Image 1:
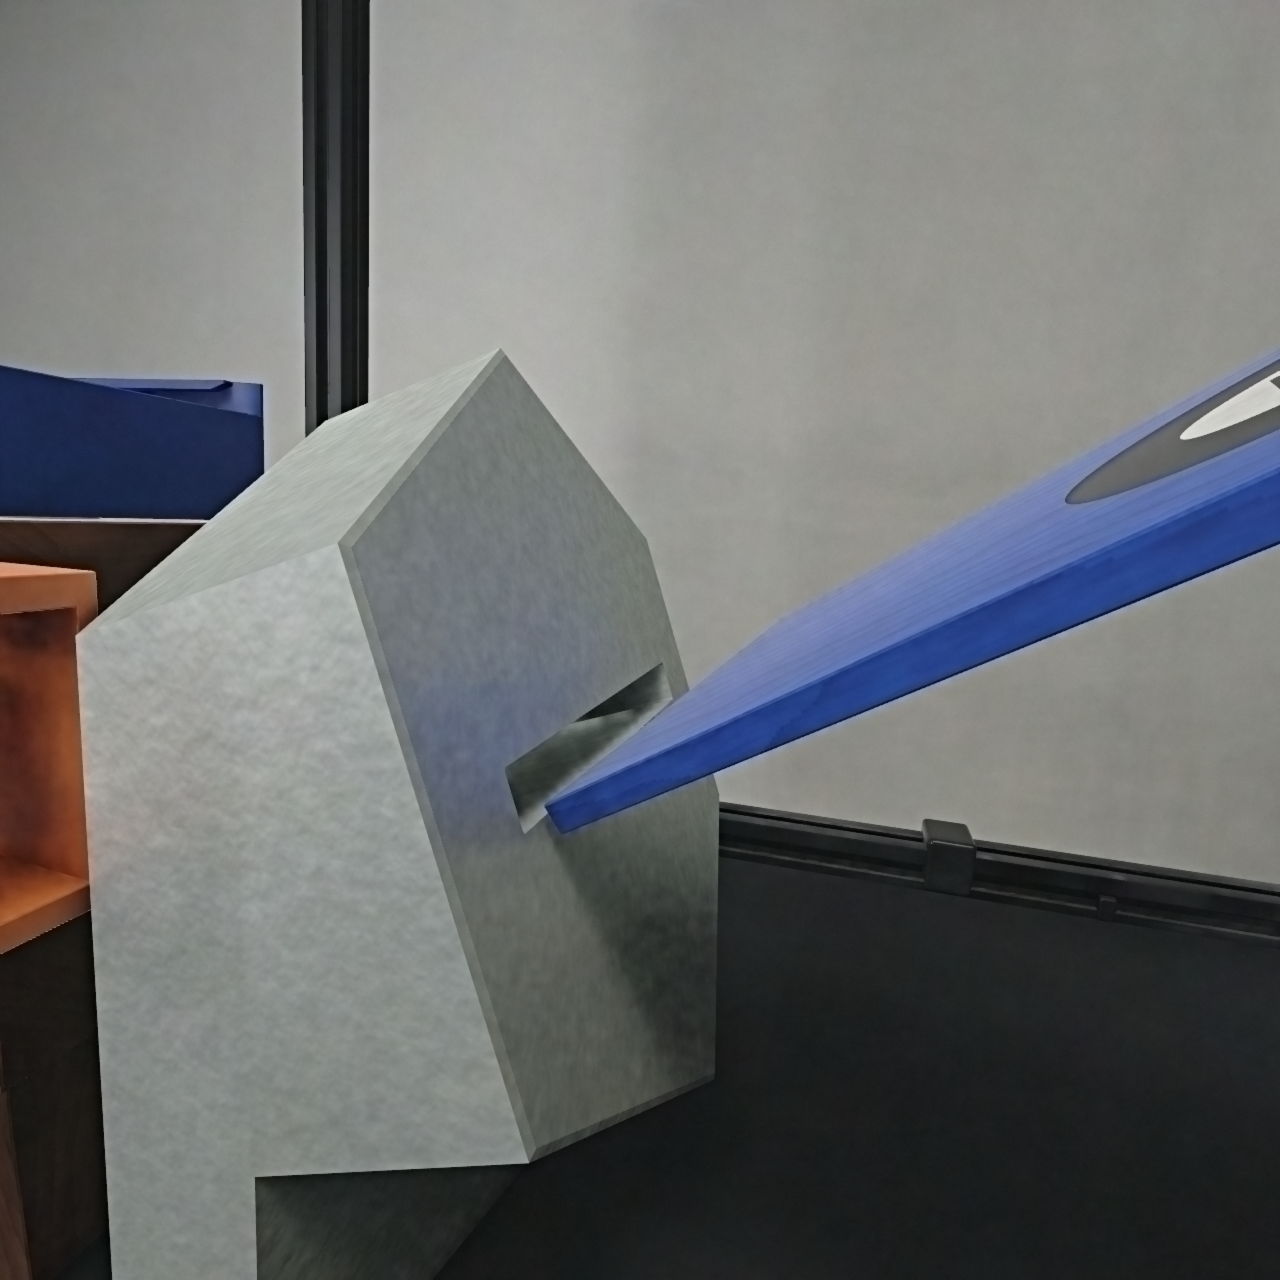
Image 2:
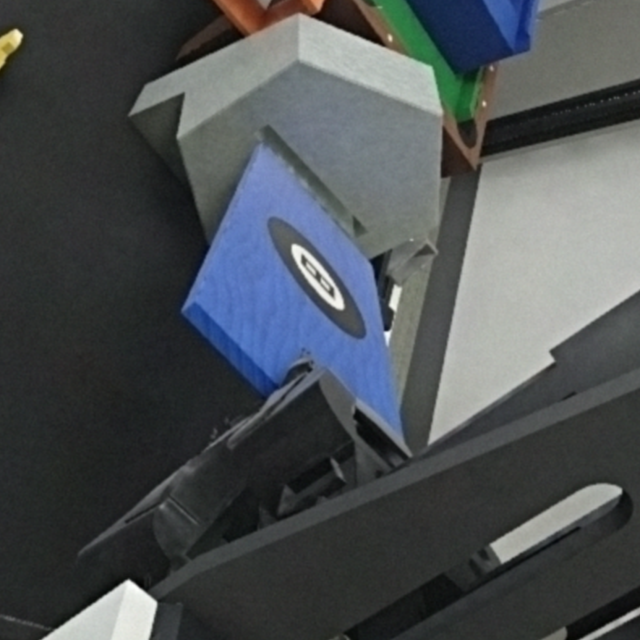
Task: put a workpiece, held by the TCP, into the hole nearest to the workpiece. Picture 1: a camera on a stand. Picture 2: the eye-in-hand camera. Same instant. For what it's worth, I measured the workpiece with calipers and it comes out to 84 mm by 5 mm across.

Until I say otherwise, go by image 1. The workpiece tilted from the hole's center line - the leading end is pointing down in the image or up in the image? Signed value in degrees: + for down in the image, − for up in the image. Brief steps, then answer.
Leading end at [695, 702]
50 mm back along its center line: [941, 580]
If it were straight, that would be at [981, 635]
The difference has a component of 57.8 px up in the image
At about 6.51 px/mm, that's 57.8 / 6.51 = 8.9 mm
Its back end leans asin(8.9 / 50) = 10° that way, so its leading end points down in the image
So: 10
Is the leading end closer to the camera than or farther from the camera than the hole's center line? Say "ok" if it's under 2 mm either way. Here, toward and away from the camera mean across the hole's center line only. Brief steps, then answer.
Image 1: leading end at [695, 702], hole at [613, 723]
Image 2: leading end at [315, 208], hole at [314, 186]
Let g be the gap along the axis, d the offset away from image 1's camera, and s the offset downward in image 1
s ≈ -0.2 mm
In image 1 it looks 15.6 mm out along the axis: 0.94 g + 0.35 d = 15.6
In image 2 it looks 10.9 mm out along the axis: 0.65 g + 0.68 d + 0.32 s = 10.9
Solving: g = 16.4 mm, d = 0.4 mm
So: ok
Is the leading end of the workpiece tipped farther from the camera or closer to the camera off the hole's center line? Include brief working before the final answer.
If it were straight, the workpiece would be seen about 76° from end-on
It's seen about 52° from end-on
Its back end leans 76 - 52 = 24° closer to the camera, so its leading end points farther from the camera
So: Farther
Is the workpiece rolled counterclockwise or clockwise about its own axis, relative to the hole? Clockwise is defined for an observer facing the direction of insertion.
Counterclockwise
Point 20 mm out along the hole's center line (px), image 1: [712, 700]
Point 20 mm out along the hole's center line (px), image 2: [315, 212]
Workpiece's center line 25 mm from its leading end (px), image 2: [315, 223]
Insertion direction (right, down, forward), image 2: [0.01, -0.74, 0.67]
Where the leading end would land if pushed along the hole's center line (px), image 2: [315, 186]
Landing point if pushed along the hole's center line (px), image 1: [613, 722]
